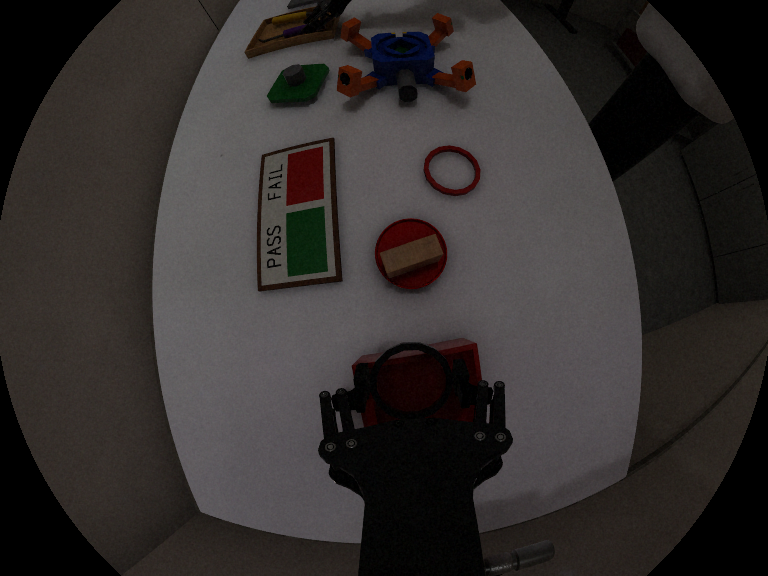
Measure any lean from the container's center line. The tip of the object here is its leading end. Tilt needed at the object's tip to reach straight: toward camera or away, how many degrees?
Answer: Away, 4°
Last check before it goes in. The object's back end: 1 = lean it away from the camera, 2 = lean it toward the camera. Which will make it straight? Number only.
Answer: 2
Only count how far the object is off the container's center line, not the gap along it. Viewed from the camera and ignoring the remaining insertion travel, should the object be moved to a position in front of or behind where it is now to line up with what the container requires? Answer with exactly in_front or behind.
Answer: behind
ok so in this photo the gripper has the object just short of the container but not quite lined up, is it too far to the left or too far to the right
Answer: too far to the left
